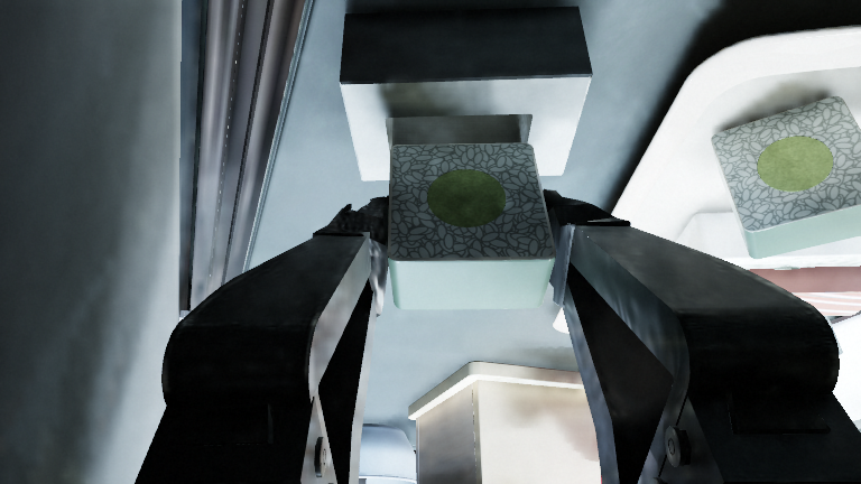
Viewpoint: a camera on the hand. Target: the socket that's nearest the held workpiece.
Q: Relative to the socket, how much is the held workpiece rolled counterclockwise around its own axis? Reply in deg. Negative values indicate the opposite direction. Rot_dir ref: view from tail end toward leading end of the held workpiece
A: -1

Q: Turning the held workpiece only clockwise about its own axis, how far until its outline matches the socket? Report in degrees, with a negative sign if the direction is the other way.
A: -1

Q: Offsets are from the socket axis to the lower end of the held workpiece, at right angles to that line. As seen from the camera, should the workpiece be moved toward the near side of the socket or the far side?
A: near

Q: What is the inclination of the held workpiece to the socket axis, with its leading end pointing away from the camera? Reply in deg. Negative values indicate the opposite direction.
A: 7
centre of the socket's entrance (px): [458, 143]
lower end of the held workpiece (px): [460, 169]
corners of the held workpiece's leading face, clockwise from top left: [390, 143], [532, 140], [523, 193], [395, 195]
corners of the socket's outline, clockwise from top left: [384, 117], [533, 113], [523, 166], [392, 169]
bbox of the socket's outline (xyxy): [384, 113, 533, 169]
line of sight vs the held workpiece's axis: 46°
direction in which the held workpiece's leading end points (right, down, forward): [-0.01, -0.80, 0.60]
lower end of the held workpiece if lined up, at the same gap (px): [459, 165]
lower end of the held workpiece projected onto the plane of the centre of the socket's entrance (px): [459, 147]
